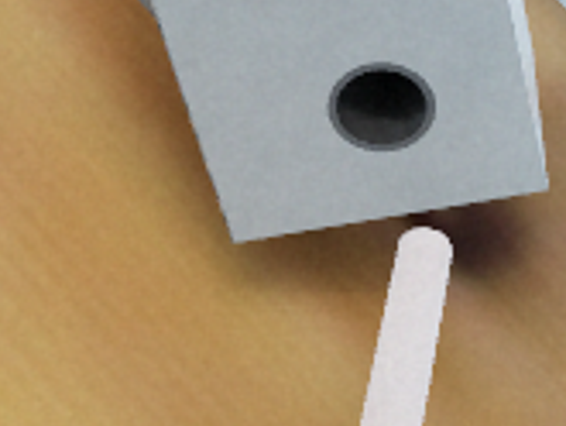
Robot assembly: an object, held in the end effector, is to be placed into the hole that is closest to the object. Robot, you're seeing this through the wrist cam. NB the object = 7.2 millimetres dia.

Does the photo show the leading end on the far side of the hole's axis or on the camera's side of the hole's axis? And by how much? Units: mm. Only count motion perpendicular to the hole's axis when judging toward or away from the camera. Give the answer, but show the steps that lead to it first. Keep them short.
Leading end at (425, 247), hole at (381, 108)
Gap along the axis ≈ 27.5 mm
Pushed straight in, it lands at (423, 127)
Its miss has a component of 20.1 px away from the camera
Scale that way ≈ 5.63 px/mm
Offset = 20.1 / 5.63 = 3.6 mm
So: 3.6 mm to the far side
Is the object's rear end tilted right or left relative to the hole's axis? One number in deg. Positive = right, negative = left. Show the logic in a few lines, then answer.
Leading end at (425, 247)
30 mm back along its center line: (396, 399)
If it were straight, that would be at (429, 403)
The difference has a component of 32.9 px left
At about 8.25 px/mm, that's 32.9 / 8.25 = 4.0 mm
Its rear end leans asin(4.0 / 30) = 8° that way, so its leading end points right
So: -8
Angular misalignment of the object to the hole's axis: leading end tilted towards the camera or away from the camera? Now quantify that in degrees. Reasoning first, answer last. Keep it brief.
If it were straight, the object would be seen about 39° from end-on
It's seen about 39° from end-on
Its rear end leans 39 - 39 = 0°
So: 0°
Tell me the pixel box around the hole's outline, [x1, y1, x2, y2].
[336, 70, 427, 144]
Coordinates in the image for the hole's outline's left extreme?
(336, 108)
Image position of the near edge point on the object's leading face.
(425, 225)
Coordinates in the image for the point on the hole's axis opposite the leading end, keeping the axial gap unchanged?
(380, 226)
